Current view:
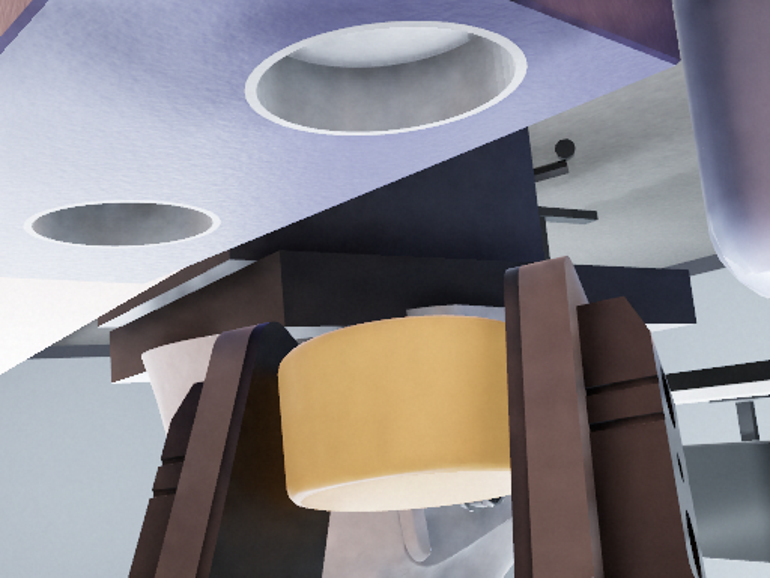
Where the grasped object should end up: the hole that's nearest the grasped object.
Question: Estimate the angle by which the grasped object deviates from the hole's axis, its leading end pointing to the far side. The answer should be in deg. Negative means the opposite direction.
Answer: 11
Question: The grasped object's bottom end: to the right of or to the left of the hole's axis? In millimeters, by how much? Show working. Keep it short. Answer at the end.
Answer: Leading end at (407, 355), hole at (386, 86)
Gap along the axis ≈ 33.7 mm
Pushed straight in, it lands at (381, 89)
Its miss has a component of 5.0 px left
Scale that way ≈ 7.96 px/mm
Offset = 5.0 / 7.96 = 0.6 mm
Answer: 0.6 mm left
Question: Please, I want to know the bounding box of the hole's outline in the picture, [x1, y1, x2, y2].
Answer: [256, 26, 515, 132]
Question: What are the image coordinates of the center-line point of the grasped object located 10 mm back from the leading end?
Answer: (415, 438)
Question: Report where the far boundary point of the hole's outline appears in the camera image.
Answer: (390, 130)
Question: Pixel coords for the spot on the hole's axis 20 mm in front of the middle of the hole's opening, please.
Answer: (401, 242)
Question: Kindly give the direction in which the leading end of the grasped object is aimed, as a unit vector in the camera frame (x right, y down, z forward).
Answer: [-0.09, -0.93, 0.35]
